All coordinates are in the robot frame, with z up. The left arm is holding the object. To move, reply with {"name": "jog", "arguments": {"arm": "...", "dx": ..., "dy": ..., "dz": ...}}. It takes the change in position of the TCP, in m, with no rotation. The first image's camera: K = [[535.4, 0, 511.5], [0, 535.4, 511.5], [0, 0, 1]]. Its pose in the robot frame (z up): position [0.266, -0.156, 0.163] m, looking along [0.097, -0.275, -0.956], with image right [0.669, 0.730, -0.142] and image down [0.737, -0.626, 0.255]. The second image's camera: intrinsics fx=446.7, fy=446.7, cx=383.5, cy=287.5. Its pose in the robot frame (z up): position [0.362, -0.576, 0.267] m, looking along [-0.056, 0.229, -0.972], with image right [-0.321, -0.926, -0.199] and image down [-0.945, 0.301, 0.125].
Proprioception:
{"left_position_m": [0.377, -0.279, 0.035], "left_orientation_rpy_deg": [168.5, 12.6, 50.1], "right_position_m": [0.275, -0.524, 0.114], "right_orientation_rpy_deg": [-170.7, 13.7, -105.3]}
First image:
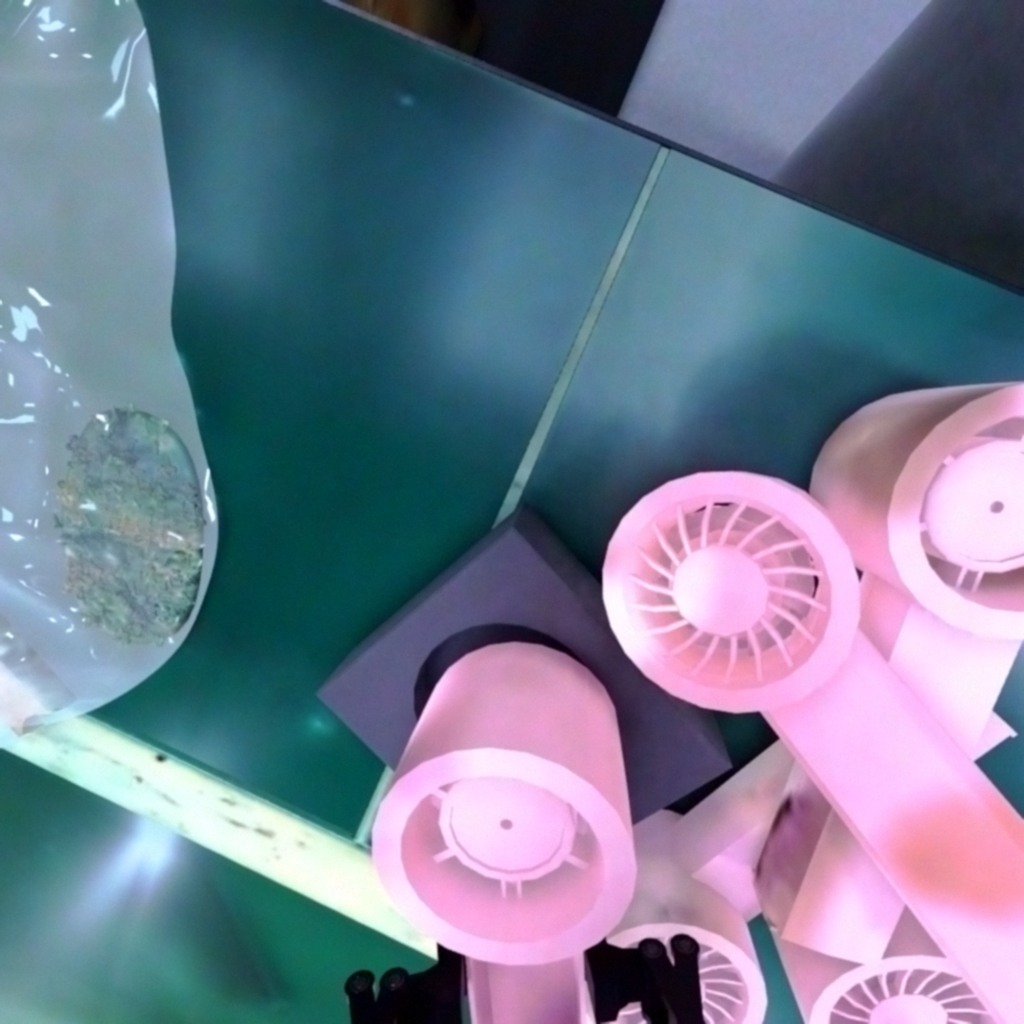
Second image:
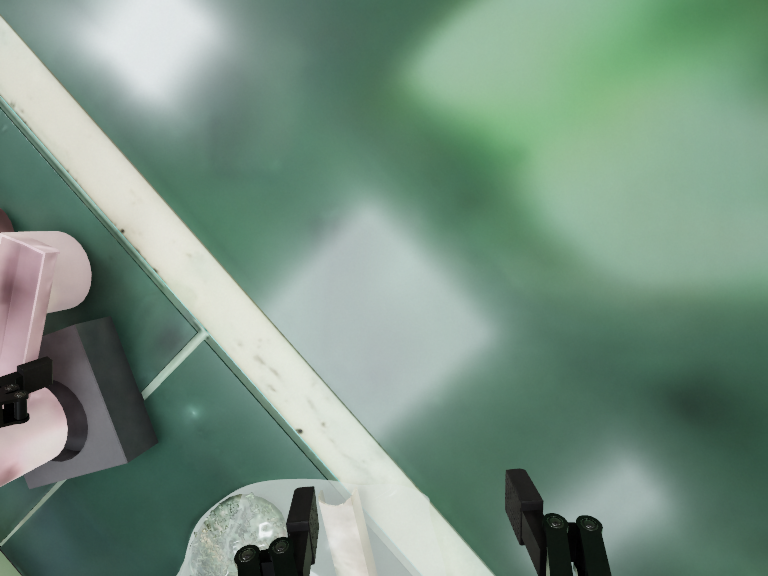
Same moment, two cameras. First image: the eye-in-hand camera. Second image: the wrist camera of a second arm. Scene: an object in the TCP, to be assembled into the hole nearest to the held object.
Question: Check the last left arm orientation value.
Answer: [168.5, 12.6, 50.1]
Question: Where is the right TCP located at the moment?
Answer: [0.275, -0.524, 0.114]
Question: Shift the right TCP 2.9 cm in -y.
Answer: {"name": "jog", "arguments": {"arm": "right", "dx": 0.000, "dy": -0.029, "dz": 0.000}}
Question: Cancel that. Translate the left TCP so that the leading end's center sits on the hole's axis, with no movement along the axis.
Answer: {"name": "jog", "arguments": {"arm": "left", "dx": -0.004, "dy": -0.005, "dz": 0.000}}
